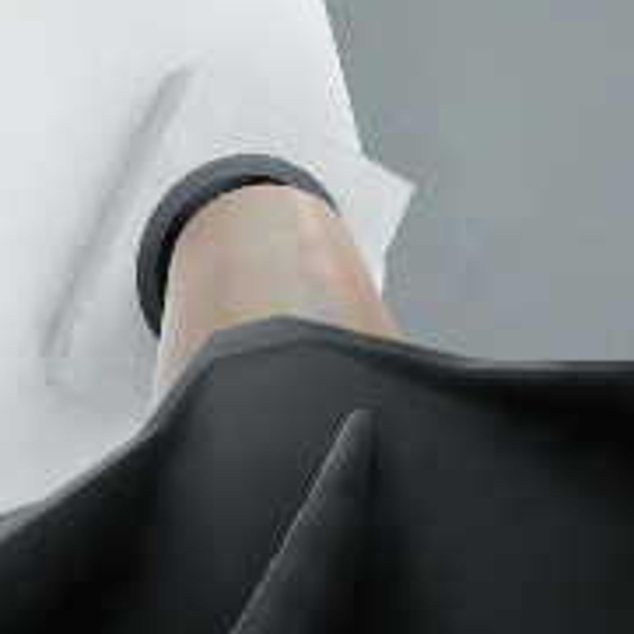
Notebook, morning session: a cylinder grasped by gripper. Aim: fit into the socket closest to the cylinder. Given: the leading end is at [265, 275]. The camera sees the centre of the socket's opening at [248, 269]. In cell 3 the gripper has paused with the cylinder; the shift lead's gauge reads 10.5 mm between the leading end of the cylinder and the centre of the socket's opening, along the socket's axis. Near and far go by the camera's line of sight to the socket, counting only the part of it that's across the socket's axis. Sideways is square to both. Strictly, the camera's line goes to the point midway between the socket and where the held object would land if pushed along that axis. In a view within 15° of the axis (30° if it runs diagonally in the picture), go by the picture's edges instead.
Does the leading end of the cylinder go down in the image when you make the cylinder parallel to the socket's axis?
yes
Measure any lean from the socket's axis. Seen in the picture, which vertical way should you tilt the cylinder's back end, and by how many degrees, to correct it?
Up, 20°
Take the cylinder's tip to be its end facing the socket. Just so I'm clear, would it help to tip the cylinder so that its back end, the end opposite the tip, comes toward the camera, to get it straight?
No
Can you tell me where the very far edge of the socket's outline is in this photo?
[321, 307]
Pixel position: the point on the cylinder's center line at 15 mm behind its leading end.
[270, 305]
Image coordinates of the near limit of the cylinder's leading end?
[184, 227]
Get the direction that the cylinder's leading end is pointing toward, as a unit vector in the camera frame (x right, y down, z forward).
[0.07, -0.38, 0.92]
